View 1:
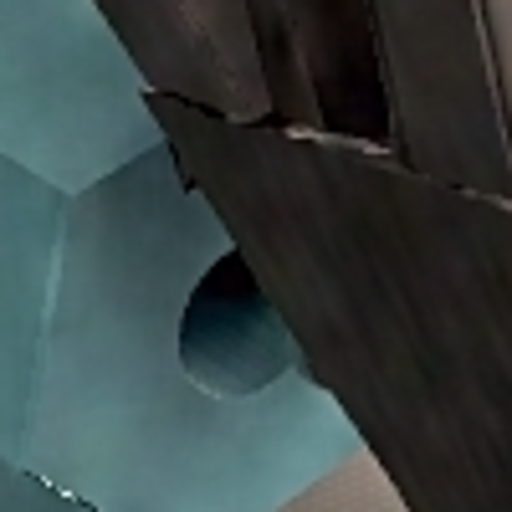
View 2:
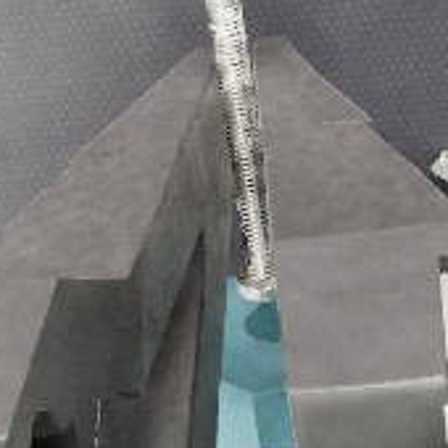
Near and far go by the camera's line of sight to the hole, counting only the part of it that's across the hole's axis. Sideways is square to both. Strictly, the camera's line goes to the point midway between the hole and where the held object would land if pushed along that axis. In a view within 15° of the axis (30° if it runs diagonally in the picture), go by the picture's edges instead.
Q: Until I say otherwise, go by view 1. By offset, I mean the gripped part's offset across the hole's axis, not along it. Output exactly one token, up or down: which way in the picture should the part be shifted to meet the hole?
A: down

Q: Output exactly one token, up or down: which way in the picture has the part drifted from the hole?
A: up
